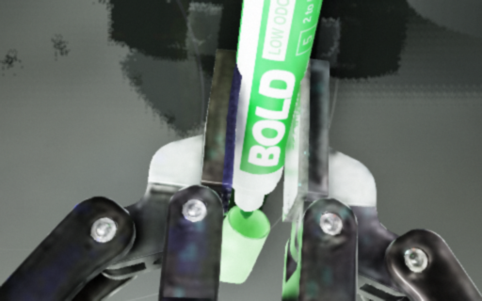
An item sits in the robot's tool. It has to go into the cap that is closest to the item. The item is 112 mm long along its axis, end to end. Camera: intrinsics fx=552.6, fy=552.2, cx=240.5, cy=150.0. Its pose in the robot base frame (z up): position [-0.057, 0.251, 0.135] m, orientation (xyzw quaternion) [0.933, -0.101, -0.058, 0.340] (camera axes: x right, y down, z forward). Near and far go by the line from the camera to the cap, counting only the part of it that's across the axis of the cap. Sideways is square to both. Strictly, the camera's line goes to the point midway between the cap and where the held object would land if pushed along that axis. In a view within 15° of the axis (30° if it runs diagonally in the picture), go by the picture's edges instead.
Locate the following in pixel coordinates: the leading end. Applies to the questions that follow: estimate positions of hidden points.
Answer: (245, 217)
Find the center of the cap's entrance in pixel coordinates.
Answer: (249, 221)
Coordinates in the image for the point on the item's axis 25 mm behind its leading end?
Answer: (254, 164)
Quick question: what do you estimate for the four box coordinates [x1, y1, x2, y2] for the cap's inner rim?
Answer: [229, 206, 268, 238]
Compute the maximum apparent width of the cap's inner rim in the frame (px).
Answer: 41 px
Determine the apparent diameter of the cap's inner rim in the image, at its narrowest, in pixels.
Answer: 29 px
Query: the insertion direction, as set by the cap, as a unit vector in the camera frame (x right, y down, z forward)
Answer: [-0.32, 0.71, 0.62]
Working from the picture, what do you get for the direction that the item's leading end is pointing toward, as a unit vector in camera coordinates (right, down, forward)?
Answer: [-0.10, 0.71, 0.69]
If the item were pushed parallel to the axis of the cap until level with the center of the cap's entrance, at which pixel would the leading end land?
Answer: (242, 223)
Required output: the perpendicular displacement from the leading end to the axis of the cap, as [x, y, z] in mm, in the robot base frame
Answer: [1.9, -1.2, -1.4]
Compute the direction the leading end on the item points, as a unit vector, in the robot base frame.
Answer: [-0.33, -0.94, -0.06]
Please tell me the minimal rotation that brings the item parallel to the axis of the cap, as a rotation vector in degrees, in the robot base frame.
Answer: [-3, 2, -13]
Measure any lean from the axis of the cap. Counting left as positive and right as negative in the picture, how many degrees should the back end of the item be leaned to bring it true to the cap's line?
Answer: -11.1°
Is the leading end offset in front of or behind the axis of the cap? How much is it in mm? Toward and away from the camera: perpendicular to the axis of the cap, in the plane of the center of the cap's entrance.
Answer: in front, 2 mm
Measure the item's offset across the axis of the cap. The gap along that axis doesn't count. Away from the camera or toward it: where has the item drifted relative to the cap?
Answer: Toward it
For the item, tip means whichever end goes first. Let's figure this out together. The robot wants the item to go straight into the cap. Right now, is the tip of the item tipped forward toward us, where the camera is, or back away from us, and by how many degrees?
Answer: Back away from us, 7.5 degrees.
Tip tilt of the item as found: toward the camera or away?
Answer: As found, the tip is tilted 7.5° away from the camera.
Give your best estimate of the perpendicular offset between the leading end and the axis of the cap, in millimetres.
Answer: 3 mm
